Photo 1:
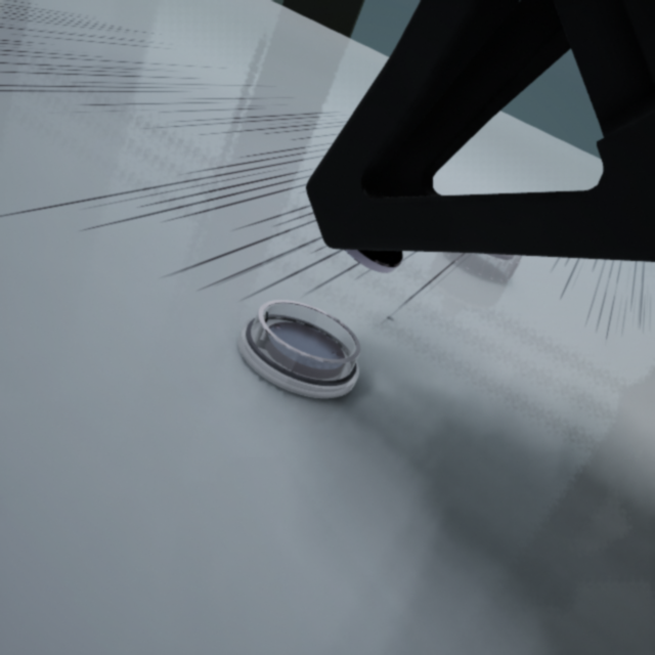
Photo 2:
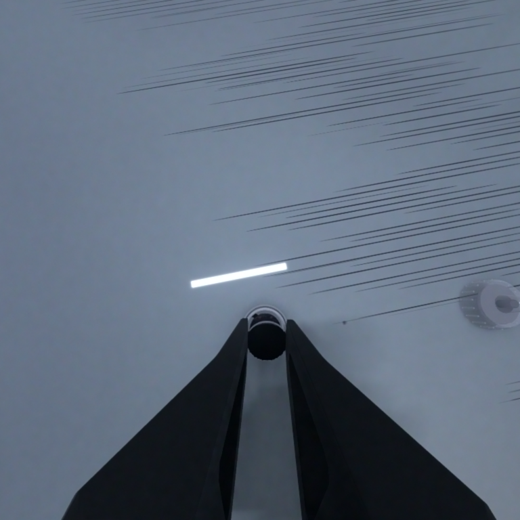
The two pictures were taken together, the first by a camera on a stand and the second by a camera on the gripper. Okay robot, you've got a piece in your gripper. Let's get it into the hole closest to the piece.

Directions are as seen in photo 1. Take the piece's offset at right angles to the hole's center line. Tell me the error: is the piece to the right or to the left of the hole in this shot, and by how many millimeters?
To the right, 1.9 millimeters

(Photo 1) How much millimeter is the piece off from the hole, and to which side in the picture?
1.9 mm to the right

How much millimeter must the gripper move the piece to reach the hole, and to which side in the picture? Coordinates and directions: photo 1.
1.9 mm to the left

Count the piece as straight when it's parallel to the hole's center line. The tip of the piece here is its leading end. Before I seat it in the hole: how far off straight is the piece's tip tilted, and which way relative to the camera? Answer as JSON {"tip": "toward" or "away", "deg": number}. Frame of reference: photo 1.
{"tip": "away", "deg": 9}

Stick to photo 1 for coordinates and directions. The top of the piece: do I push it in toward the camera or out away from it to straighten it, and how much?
Out away from the camera, 9 degrees

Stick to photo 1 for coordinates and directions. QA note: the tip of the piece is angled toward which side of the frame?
Left

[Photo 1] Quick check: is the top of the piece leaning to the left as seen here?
No.

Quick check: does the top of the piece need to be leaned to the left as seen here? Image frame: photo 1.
Yes.
